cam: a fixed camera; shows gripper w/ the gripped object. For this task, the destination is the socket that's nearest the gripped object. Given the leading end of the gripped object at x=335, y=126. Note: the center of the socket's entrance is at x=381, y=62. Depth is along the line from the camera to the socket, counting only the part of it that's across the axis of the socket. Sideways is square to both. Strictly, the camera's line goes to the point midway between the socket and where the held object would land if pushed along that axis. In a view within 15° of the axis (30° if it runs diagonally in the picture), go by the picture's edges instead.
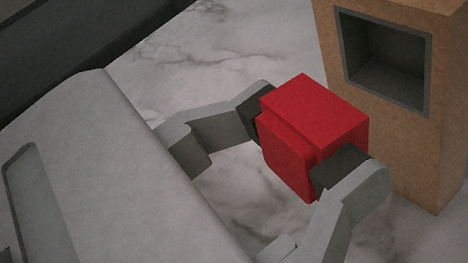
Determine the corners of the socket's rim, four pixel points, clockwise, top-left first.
x=338, y=11, x=425, y=38, x=423, y=112, x=348, y=80
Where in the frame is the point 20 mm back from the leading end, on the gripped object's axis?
x=290, y=155
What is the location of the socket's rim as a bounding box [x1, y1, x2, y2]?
[338, 11, 425, 112]
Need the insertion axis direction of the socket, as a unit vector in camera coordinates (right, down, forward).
[0.72, -0.63, 0.27]
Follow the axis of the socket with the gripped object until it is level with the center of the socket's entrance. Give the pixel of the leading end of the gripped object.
x=387, y=76
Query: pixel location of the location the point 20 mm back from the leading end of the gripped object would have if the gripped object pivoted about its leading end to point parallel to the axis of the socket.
x=296, y=163
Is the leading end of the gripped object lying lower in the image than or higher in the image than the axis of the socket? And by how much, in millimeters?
lower, 5.2 mm
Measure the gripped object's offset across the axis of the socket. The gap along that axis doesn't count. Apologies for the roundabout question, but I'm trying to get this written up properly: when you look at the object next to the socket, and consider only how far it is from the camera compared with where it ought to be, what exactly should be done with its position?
Move it closer to the camera
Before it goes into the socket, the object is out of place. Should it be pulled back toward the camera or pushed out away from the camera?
Pulled back
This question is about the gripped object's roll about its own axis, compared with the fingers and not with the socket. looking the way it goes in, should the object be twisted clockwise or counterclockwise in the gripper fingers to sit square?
counterclockwise
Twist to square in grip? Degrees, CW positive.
-2°
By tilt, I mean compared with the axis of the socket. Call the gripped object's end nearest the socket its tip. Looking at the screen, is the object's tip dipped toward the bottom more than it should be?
Yes
